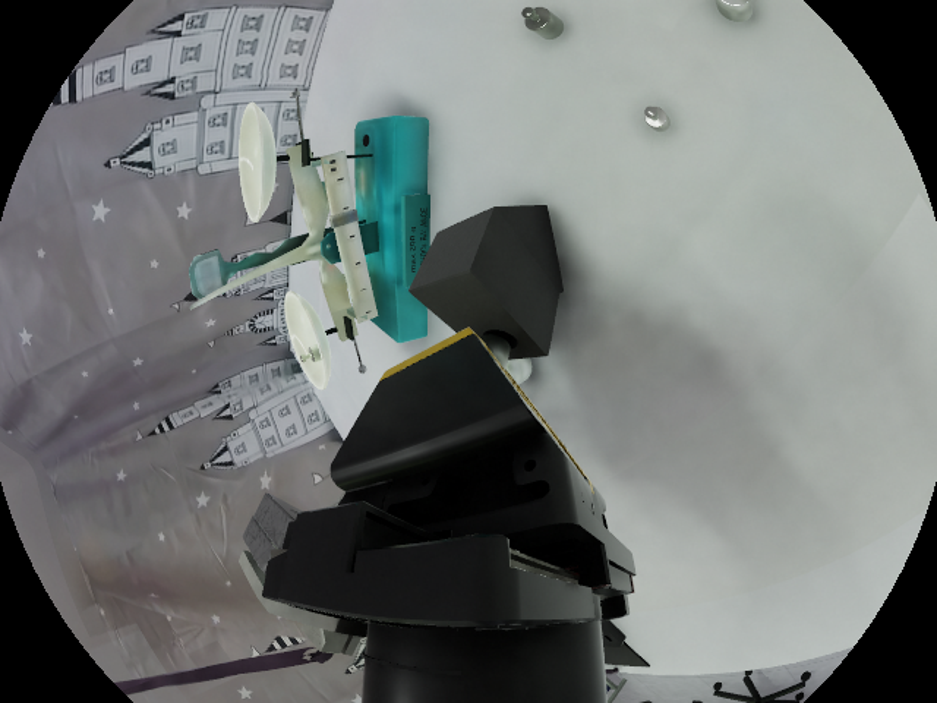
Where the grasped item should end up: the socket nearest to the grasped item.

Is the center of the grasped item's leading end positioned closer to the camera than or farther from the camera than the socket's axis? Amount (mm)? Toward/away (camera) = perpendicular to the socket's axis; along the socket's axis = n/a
farther, 2.2 mm
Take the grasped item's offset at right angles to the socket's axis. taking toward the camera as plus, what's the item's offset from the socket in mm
-2.2 mm
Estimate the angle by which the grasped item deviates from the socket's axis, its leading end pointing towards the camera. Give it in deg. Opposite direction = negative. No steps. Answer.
-10
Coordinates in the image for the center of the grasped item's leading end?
(493, 345)
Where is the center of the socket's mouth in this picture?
(500, 339)
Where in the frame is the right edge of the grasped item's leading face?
(510, 350)
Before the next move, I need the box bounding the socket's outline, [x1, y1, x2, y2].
[482, 329, 517, 349]
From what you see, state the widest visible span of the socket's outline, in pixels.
36 px
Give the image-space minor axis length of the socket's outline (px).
18 px
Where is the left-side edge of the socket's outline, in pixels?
(482, 335)
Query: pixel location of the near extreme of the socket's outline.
(502, 330)
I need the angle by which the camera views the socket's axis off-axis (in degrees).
61°
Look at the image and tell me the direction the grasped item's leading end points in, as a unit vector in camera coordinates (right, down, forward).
[0.27, -0.76, 0.59]
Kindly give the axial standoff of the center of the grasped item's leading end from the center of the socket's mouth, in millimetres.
2.0 mm
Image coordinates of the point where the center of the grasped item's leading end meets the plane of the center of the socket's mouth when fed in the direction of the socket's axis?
(495, 341)
